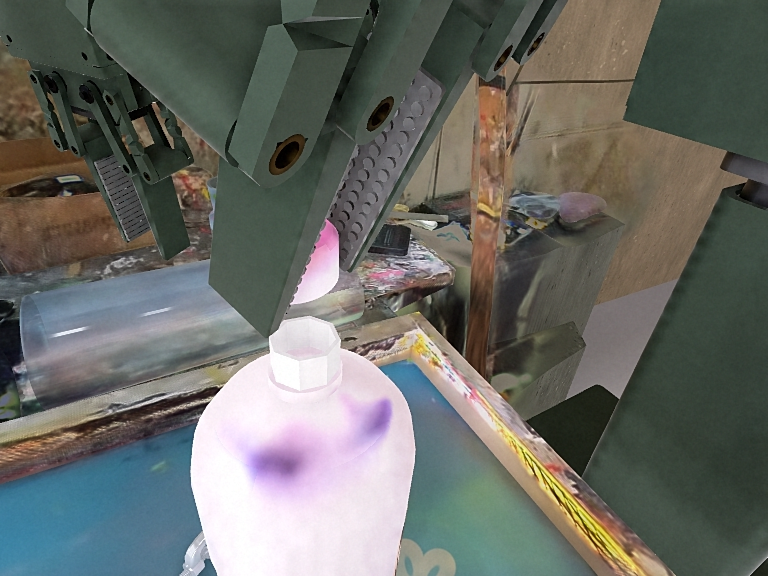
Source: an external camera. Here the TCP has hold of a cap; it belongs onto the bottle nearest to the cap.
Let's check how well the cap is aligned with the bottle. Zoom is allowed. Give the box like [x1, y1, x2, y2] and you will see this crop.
[200, 210, 400, 410]
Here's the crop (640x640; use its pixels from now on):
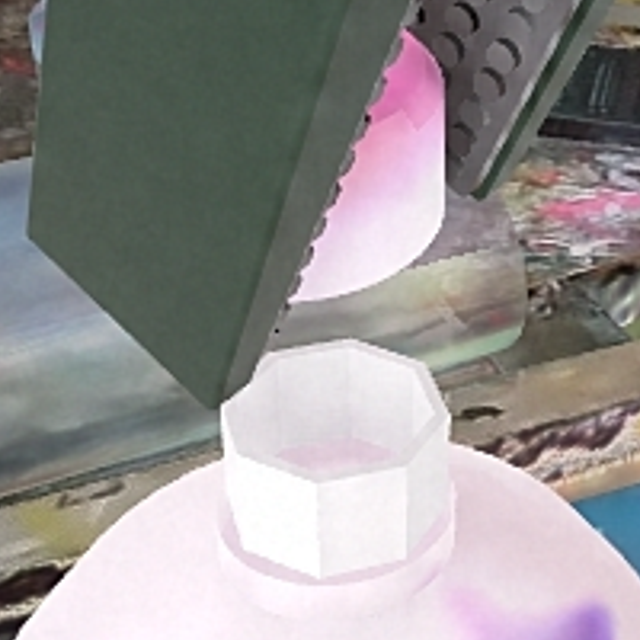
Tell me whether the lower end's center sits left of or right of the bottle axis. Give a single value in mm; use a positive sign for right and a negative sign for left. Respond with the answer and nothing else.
-2.9
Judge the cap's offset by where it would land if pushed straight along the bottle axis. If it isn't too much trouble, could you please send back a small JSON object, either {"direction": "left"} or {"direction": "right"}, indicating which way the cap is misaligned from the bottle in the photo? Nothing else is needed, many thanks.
{"direction": "left"}
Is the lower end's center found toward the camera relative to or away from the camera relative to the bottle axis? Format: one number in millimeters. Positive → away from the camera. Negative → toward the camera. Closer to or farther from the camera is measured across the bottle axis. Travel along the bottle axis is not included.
5.9
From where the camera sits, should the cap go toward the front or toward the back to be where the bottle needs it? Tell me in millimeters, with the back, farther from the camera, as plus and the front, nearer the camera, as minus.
-5.9 mm
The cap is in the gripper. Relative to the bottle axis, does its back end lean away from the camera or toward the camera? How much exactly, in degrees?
5° toward
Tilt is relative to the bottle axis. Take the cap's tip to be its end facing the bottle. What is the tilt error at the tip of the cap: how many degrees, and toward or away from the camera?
5° away from the camera
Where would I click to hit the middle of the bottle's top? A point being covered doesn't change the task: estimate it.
(335,406)
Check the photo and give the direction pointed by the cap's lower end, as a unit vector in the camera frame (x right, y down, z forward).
[-0.05, 0.78, 0.63]
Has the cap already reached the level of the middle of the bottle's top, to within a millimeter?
No
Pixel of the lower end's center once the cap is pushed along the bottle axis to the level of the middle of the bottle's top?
(304,370)
